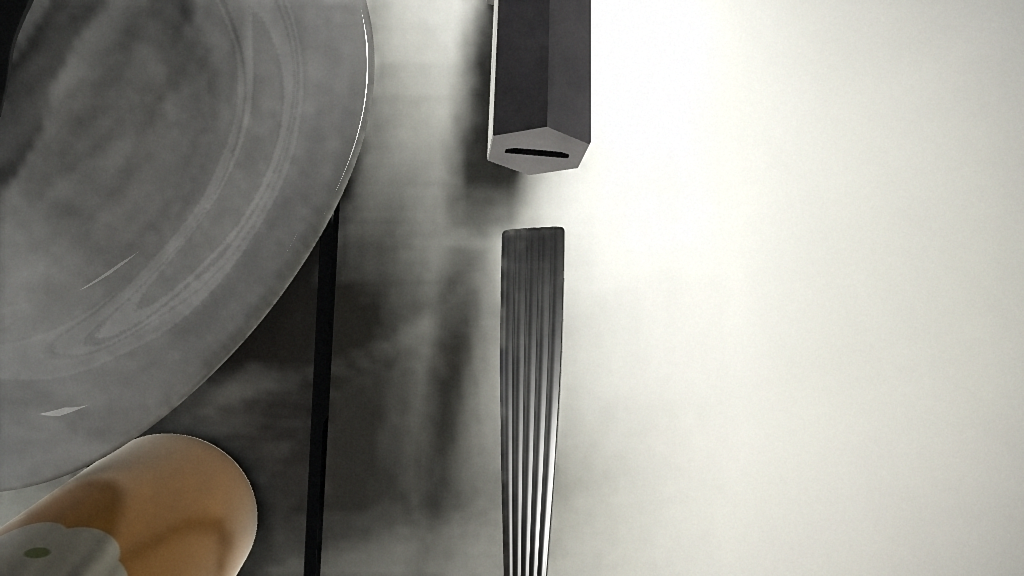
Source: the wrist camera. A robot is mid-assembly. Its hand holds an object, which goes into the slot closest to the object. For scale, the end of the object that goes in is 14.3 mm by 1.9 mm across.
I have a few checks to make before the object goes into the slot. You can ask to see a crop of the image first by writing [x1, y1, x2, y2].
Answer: [340, 90, 760, 510]
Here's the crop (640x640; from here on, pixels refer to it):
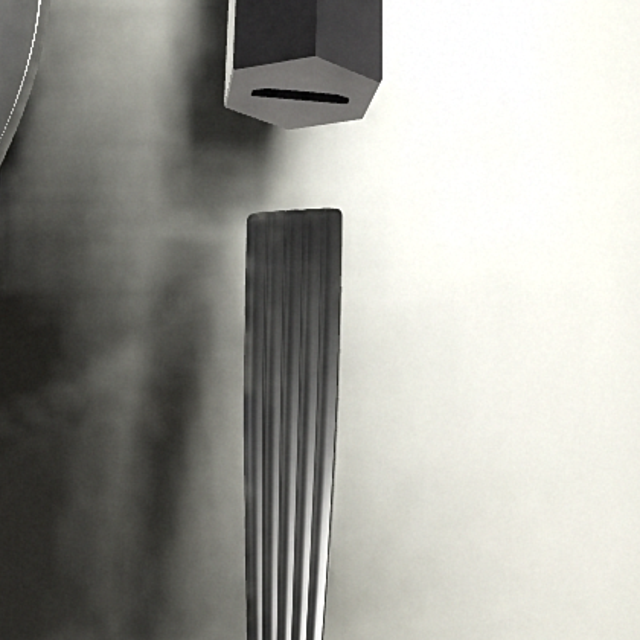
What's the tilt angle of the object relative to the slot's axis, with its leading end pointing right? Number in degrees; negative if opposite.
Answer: 0
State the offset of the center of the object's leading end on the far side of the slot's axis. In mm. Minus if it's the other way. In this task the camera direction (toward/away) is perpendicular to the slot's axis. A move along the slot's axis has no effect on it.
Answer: -6.4
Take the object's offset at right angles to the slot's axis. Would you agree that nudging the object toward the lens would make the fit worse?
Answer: Yes
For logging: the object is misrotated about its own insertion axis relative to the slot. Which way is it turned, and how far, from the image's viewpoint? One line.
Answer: counterclockwise 19 degrees
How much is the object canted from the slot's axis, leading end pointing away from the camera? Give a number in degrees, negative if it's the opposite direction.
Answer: 2
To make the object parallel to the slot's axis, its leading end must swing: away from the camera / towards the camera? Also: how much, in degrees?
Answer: 2 degrees towards
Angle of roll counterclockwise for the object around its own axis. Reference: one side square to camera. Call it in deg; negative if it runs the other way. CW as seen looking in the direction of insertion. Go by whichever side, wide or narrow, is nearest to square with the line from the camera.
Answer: 11
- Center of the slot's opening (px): x=300, y=95
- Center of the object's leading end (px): x=294, y=210
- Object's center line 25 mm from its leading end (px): x=291, y=374
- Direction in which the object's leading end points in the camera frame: [0.03, -0.95, 0.31]
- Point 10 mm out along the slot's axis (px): x=299, y=154
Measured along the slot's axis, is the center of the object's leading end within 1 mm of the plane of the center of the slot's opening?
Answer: No
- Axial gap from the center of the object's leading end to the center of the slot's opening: 21.7 mm
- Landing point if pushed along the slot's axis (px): x=297, y=76
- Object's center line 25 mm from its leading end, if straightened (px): x=290, y=376
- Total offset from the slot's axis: 6.5 mm
